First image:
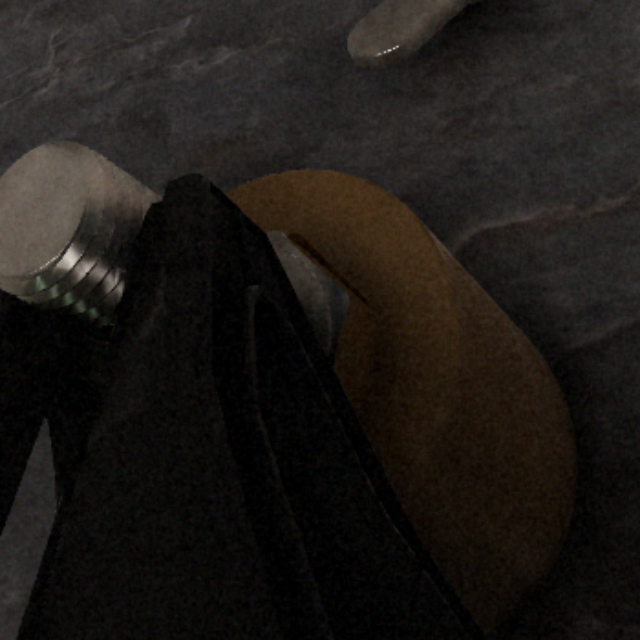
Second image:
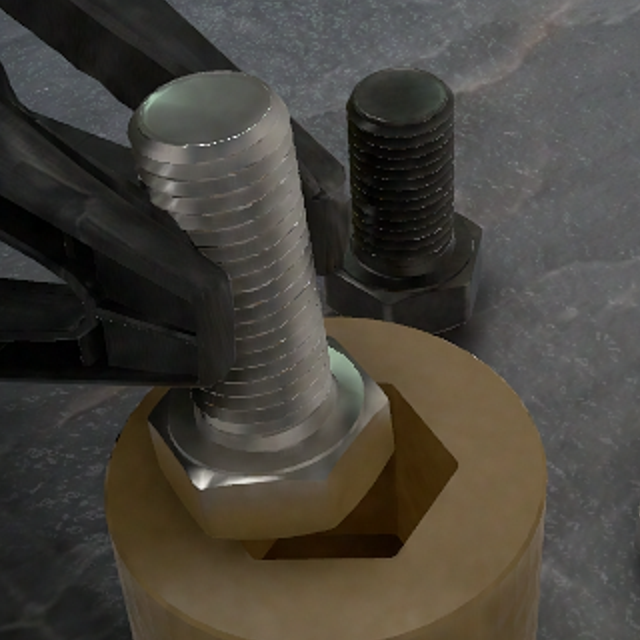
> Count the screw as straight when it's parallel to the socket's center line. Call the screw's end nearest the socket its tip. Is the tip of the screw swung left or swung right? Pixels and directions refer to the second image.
It's swung right.
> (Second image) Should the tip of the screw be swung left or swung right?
It should be swung left.
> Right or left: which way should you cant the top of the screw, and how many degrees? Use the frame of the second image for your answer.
Right, 4 degrees
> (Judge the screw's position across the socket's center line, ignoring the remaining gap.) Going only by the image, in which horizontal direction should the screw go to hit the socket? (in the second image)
Rightward
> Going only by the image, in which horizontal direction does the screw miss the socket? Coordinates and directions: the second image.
Leftward
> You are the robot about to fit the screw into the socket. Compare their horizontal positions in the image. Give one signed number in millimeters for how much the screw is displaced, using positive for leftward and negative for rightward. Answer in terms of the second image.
+5 mm
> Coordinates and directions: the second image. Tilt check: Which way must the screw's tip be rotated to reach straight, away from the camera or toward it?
The tip must be rotated 4° away from the camera.
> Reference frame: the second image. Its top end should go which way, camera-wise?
Toward the camera.
